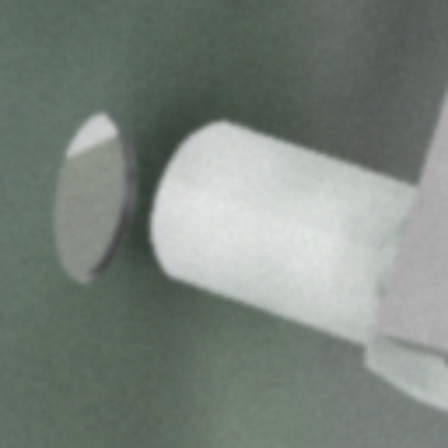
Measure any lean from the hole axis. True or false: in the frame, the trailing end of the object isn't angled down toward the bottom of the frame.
False
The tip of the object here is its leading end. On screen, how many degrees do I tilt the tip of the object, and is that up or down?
9°, down
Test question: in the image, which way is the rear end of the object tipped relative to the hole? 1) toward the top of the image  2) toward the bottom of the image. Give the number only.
2
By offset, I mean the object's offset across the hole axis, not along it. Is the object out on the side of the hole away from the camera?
Yes
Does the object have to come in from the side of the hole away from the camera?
Yes
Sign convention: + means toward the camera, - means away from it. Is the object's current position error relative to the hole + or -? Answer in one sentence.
The error is -.
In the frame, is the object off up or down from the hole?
up
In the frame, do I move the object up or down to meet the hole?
down
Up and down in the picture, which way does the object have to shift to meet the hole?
Down
